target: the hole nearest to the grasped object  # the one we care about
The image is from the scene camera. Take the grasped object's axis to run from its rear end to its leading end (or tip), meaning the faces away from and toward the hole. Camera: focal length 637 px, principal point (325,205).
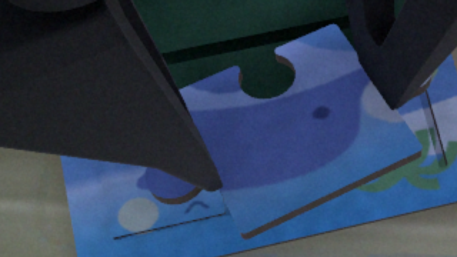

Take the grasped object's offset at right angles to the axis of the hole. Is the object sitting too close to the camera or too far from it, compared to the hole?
Too close

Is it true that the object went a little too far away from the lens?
No

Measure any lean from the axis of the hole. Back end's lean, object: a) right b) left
a

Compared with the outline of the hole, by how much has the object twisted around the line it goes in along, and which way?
Anticlockwise, 4.7°.

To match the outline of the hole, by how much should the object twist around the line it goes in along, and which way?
Clockwise, 4.7°.

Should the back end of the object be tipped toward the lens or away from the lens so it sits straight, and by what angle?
Toward the lens, 14.7°
